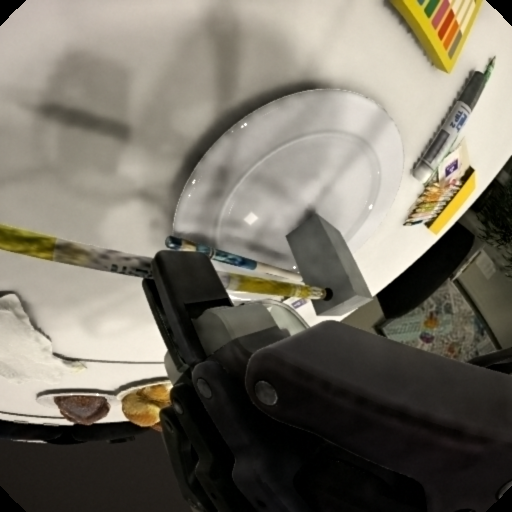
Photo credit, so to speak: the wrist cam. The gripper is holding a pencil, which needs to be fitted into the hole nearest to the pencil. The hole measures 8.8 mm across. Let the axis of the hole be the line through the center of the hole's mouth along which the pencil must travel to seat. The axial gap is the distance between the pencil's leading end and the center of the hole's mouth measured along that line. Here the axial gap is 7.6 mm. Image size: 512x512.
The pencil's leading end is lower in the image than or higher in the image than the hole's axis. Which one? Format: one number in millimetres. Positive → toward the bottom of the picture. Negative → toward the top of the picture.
0.2

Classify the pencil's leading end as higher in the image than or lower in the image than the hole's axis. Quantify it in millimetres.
lower, 0.2 mm

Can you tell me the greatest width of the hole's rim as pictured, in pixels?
14 px

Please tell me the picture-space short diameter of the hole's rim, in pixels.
12 px

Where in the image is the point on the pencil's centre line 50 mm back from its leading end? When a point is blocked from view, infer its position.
[264, 286]

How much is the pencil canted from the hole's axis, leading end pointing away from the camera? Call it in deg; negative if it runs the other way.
-5.9

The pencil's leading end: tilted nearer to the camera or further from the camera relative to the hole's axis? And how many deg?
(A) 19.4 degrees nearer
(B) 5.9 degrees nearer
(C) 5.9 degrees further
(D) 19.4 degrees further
B

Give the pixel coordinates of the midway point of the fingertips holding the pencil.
[172, 266]

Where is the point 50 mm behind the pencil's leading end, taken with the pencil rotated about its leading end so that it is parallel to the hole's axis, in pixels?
[273, 283]

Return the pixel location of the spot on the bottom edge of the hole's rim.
[325, 301]

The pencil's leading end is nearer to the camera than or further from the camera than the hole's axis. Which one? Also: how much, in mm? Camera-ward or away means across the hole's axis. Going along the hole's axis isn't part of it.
nearer, 0.3 mm

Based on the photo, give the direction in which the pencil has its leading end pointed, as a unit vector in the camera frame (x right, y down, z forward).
[0.74, 0.19, 0.65]

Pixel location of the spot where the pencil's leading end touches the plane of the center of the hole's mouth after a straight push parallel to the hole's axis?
[327, 294]

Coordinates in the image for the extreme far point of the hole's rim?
[320, 293]

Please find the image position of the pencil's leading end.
[322, 293]
